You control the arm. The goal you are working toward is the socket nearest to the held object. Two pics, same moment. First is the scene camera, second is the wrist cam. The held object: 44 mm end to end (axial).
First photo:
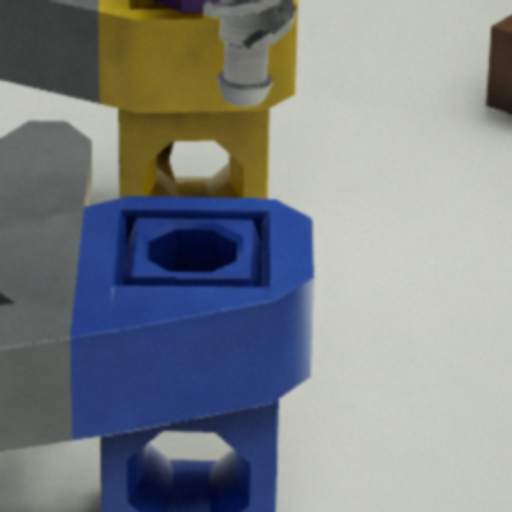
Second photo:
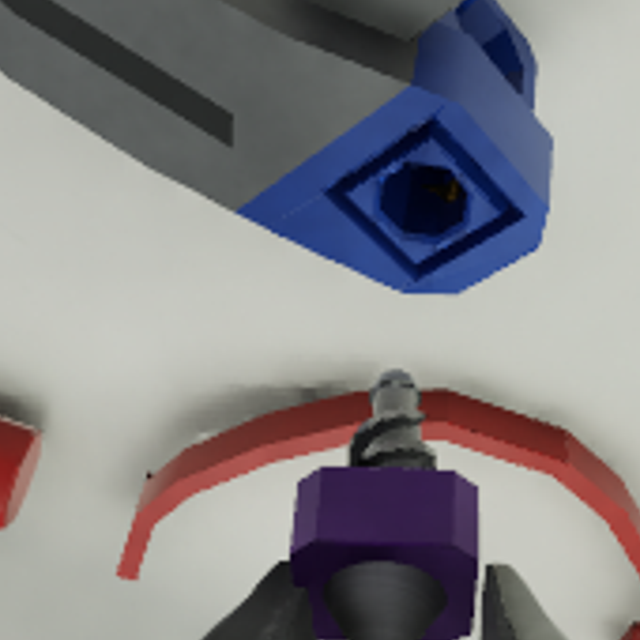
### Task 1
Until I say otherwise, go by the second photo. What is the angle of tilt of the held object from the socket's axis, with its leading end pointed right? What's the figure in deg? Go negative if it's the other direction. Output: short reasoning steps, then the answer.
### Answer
Leading end at (396, 382)
30 mm back along its center line: (386, 568)
If it were straight, that would be at (366, 567)
The difference has a component of 19.1 px right
At about 8.54 px/mm, that's 19.1 / 8.54 = 2.2 mm
Its tail end leans asin(2.2 / 30) = 4° that way, so its leading end points left
So: -4

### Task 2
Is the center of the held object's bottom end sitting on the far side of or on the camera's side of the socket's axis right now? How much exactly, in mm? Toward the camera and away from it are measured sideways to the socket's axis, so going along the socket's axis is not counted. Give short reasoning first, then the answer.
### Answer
The second photo: leading end at (396, 382), socket at (422, 204)
The first photo: leading end at (243, 99), socket at (192, 246)
Let g be the gap along the axis, d the offset away from the second photo's camera, and s the offset to the right in the second photo
s ≈ 0.2 mm
In the second photo it looks 23.0 mm out along the axis: 0.62 g + 0.78 d = 23.0
In the first photo it looks 18.5 mm out along the axis: 0.87 g - 0.37 d + 0.33 s = 18.5
Solving: g = 25.2 mm, d = 9.5 mm
So: Far side, 9.5 mm
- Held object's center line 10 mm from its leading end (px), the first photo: (248, 25)
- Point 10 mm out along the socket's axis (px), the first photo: (192, 180)
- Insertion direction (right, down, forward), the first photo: [0.04, 0.84, 0.55]
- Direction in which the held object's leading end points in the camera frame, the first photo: [-0.02, 0.87, 0.50]
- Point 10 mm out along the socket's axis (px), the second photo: (414, 252)
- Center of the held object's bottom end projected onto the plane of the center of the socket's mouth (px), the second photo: (416, 255)
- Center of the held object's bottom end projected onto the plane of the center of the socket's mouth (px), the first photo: (240, 272)
